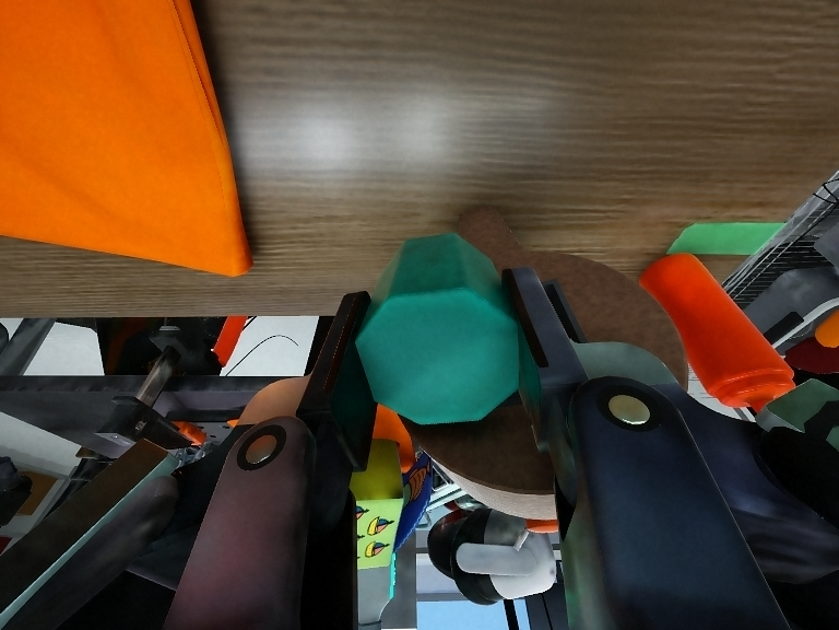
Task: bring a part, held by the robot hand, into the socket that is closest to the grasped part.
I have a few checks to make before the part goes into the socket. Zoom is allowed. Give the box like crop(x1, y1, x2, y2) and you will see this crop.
crop(140, 110, 660, 630)
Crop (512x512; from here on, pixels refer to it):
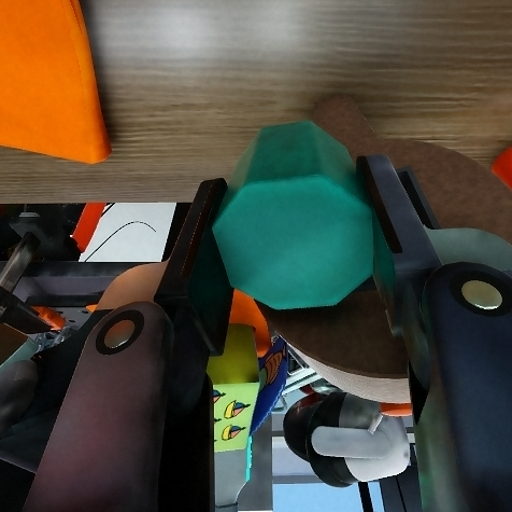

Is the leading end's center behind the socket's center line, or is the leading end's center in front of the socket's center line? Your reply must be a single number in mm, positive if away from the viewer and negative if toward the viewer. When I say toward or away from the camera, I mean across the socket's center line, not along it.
-13.9

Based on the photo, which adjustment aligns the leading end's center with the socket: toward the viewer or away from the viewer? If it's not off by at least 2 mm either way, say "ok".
Away

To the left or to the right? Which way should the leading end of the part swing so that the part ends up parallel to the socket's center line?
Right

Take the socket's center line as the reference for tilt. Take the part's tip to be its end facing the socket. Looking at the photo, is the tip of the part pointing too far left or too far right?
It's pointing too far left.

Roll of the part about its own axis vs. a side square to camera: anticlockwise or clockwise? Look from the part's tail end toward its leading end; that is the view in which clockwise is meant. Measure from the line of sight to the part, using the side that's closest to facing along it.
Clockwise

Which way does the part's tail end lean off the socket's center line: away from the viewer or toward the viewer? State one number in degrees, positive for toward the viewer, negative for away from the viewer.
-18

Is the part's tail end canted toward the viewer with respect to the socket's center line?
No

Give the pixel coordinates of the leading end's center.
(302, 256)

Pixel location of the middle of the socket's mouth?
(367, 225)

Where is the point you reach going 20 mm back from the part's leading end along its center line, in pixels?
(294, 202)

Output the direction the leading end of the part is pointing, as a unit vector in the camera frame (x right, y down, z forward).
[0.16, 0.86, 0.48]

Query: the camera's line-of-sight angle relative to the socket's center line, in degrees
35

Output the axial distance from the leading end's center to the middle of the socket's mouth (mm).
12.8

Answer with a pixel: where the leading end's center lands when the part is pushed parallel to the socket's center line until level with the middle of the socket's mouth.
(311, 274)

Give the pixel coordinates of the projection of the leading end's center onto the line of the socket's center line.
(364, 203)
